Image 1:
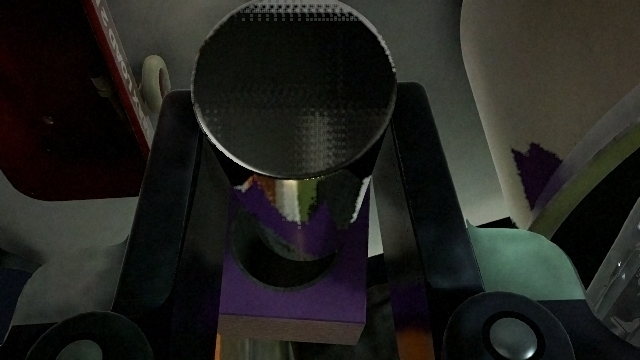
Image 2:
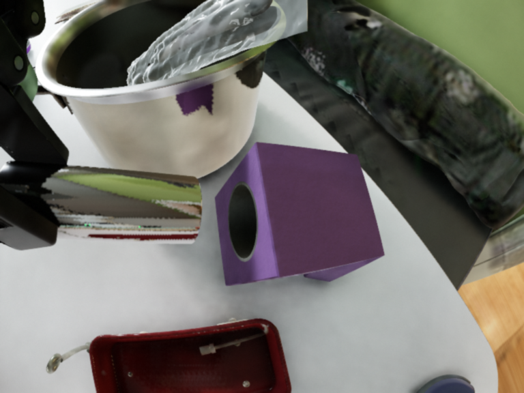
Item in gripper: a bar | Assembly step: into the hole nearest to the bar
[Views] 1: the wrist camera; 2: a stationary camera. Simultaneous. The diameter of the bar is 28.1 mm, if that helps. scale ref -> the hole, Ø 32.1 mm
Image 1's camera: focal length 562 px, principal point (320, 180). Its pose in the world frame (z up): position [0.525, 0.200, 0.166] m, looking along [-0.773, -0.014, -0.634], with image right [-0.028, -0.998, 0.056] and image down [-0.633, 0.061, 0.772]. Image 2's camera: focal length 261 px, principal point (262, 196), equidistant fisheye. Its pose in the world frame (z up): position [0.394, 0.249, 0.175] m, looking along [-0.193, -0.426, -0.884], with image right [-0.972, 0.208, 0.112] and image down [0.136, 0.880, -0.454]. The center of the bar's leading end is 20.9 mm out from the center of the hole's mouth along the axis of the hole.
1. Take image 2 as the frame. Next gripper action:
Swing the bar's rear end 3° toward the bottom of the picture and 6° to the far side, pivoting on its leading end. Move the bar 5 mm toward the bottom of the picture and 3 mm to the near side. Then slide it straight in.
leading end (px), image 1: (304, 209)
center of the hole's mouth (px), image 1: (286, 234)
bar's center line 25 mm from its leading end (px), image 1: (302, 184)
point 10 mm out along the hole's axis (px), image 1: (284, 224)
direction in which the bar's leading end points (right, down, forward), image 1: [-0.01, 0.27, 0.96]
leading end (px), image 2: (191, 210)
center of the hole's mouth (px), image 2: (240, 221)
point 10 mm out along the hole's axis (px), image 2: (218, 222)
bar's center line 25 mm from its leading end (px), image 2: (132, 206)
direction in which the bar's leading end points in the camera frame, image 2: [0.85, 0.07, 0.53]
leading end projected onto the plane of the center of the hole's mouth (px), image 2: (238, 209)
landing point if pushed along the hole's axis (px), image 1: (306, 232)
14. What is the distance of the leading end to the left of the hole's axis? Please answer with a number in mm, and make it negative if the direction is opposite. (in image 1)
-6
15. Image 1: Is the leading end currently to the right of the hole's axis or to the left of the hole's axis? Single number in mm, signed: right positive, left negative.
6
